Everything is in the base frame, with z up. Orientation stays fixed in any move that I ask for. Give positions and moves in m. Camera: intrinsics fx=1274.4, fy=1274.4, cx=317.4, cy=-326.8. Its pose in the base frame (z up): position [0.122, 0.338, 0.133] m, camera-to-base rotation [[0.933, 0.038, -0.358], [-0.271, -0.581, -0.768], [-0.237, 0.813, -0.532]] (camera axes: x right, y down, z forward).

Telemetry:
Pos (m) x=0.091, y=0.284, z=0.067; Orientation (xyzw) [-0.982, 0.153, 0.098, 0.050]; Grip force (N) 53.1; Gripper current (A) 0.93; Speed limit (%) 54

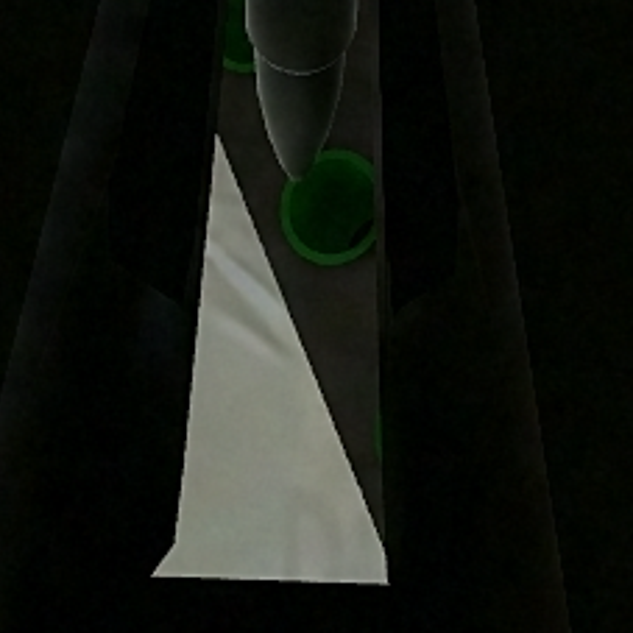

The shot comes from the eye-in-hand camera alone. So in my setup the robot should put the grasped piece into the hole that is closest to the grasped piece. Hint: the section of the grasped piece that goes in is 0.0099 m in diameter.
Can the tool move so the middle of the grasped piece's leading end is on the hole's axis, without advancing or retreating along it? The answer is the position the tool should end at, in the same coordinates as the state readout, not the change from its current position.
x=0.091, y=0.284, z=0.067
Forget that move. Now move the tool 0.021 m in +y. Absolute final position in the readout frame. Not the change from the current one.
x=0.091, y=0.305, z=0.067
